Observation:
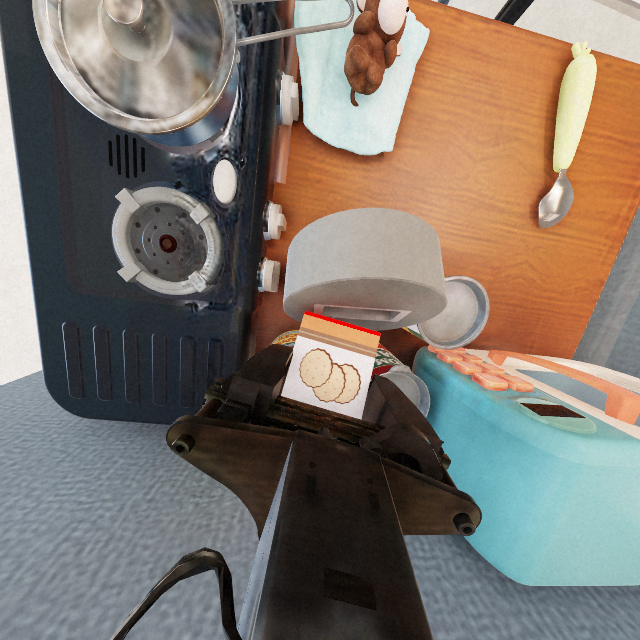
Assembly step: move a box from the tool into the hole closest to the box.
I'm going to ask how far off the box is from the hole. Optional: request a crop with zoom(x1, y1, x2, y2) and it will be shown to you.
zoom(210, 210, 430, 430)
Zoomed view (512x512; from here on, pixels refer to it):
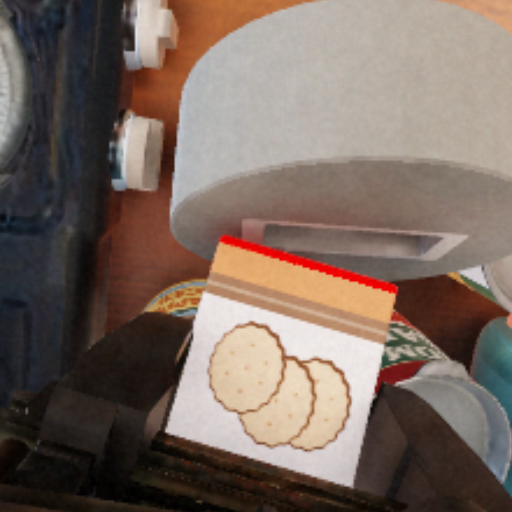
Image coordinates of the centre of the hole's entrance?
(348, 241)
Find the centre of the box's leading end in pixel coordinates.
(306, 265)
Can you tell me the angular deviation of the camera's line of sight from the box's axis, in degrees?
77.5 deg
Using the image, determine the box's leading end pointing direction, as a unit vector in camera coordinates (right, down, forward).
[0.28, -0.94, 0.21]
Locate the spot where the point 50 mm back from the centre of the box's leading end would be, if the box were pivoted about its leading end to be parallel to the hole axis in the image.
(304, 459)
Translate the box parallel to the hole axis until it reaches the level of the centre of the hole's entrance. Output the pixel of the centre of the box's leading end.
(307, 239)
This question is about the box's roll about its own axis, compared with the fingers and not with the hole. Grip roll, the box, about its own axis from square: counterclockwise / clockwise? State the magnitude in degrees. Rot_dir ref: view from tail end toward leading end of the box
counterclockwise, 1.8 deg
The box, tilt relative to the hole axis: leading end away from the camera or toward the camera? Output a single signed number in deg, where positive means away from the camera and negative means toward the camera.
-1.9
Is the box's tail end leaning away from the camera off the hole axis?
yes
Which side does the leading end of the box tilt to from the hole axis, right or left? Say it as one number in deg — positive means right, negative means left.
+14.1
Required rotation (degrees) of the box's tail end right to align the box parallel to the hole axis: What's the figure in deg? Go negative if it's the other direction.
+14.1
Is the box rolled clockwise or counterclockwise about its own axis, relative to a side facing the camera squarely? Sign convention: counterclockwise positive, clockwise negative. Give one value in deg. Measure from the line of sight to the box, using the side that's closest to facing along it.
-6.2
